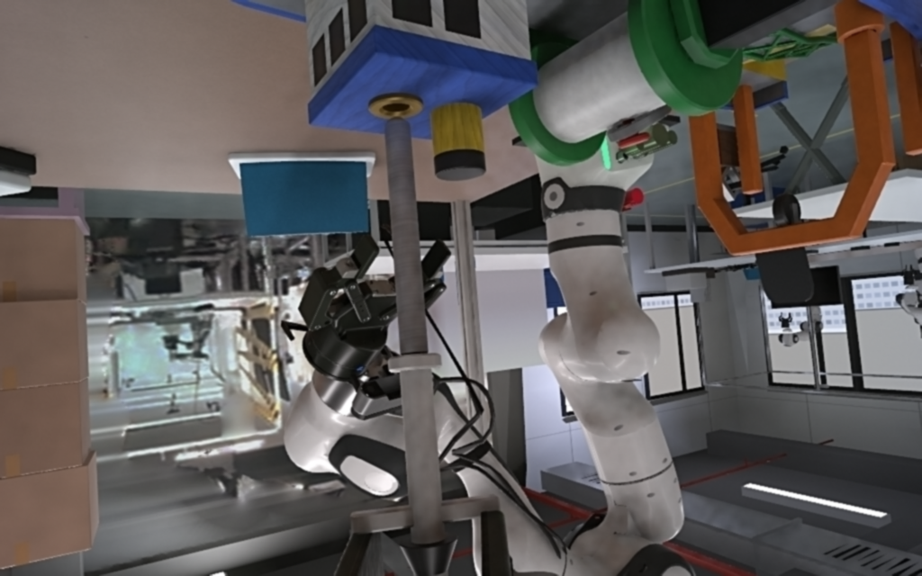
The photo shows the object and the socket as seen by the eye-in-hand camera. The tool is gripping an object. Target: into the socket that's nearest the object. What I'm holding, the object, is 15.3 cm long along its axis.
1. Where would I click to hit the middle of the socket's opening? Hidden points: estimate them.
(396, 109)
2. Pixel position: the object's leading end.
(396, 120)
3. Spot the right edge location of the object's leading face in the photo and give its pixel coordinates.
(408, 119)
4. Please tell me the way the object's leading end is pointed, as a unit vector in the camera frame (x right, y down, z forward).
[-0.09, -0.98, 0.18]
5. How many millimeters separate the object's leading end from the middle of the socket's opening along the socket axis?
4.5 mm
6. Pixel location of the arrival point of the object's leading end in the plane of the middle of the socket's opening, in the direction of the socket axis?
(395, 106)
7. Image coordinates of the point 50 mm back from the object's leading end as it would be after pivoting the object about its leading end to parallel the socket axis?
(408, 282)
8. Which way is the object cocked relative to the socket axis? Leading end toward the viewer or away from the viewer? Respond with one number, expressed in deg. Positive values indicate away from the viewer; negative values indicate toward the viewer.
7
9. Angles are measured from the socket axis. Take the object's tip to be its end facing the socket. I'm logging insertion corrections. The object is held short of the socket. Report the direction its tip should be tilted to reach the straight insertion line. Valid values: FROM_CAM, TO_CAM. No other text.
TO_CAM
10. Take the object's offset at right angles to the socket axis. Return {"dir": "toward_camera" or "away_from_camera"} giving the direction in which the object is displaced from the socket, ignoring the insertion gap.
{"dir": "toward_camera"}
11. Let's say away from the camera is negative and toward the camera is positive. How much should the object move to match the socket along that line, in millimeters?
-3.1 mm
